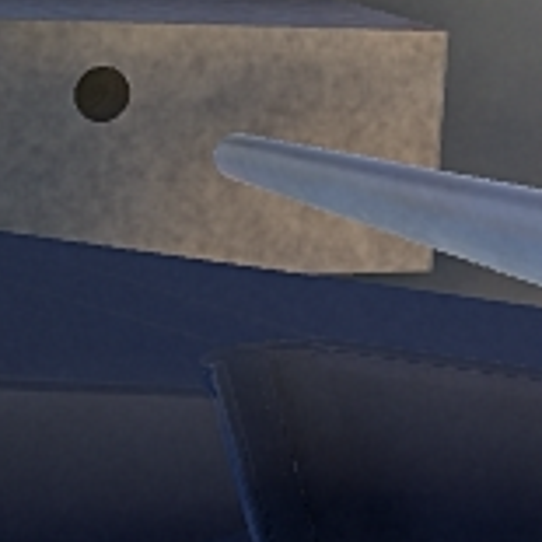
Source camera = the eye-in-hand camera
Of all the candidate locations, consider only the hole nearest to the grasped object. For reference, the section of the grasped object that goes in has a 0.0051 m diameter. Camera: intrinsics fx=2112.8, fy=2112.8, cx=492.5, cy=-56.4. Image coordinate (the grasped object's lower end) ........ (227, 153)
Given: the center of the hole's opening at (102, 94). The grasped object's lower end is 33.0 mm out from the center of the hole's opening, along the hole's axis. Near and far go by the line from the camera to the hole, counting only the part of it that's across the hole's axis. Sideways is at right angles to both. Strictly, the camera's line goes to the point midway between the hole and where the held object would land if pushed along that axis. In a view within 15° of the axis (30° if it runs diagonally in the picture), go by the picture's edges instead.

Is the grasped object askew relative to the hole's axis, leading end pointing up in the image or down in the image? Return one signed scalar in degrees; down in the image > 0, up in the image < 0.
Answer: +6

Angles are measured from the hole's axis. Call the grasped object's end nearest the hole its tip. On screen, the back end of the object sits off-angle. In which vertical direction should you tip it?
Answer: Down

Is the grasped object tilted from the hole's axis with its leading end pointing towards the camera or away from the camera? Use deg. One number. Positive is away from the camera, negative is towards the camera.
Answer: -6

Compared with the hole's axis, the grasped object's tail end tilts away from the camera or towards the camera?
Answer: Away
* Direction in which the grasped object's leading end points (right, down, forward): [-0.54, -0.03, 0.84]
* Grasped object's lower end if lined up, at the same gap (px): (195, 146)
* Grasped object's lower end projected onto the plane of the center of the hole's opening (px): (130, 101)
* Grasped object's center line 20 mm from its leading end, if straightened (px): (303, 194)
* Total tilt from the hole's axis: 8°
